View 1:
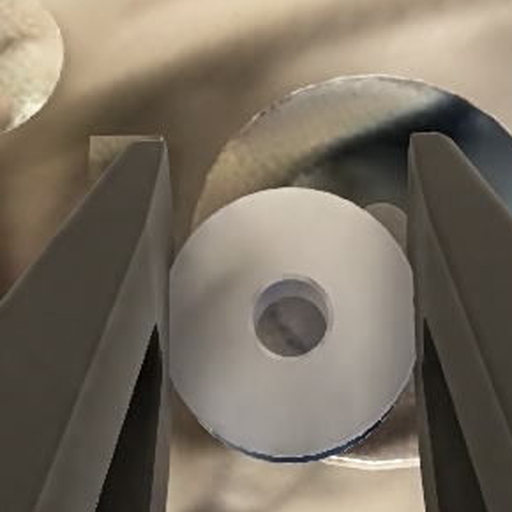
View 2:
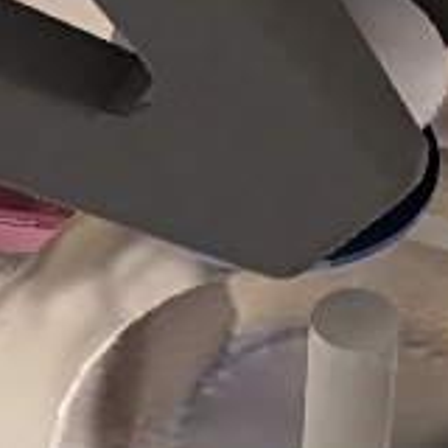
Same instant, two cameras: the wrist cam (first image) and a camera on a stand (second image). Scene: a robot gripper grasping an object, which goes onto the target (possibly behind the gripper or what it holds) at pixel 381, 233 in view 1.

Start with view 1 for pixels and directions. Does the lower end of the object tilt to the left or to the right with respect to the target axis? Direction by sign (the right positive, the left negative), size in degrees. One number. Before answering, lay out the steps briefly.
Lower end at (291, 332)
10 mm back along its center line: (290, 314)
If it were straight, that would be at (290, 314)
The difference has a component of 0.1 px to the left
At about 12.61 px/mm, that's 0.1 / 12.61 = 0.0 mm
Its upper end leans asin(0.0 / 10) = 0° that way
=> 0
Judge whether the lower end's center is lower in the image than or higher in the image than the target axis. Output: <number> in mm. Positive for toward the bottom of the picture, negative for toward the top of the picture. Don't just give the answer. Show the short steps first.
Lower end at (291, 332), target at (381, 233)
Gap along the axis ≈ 3.4 mm
Pushed straight on, it lands at (292, 338)
Its miss has a component of 104.7 px toward the bottom of the picture
Scale that way ≈ 11.51 px/mm
Offset = 104.7 / 11.51 = 9.1 mm
=> +9.1
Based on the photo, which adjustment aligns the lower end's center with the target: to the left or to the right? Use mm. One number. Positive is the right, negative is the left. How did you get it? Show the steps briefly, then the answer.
Lower end at (291, 332), target at (381, 233)
Gap along the axis ≈ 3.4 mm
Pushed straight on, it lands at (292, 338)
Its miss has a component of 89.3 px to the left
Scale that way ≈ 11.29 px/mm
Offset = 89.3 / 11.29 = 7.9 mm
=> +7.9
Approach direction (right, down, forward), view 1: [-0.02, 0.41, 0.91]
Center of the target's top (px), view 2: (355, 318)
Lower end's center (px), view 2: (275, 160)
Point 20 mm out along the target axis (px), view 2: (372, 77)
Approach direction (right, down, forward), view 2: [-0.16, 0.72, 0.67]
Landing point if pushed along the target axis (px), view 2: (273, 199)
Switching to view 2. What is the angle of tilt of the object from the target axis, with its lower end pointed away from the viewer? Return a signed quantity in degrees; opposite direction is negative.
0
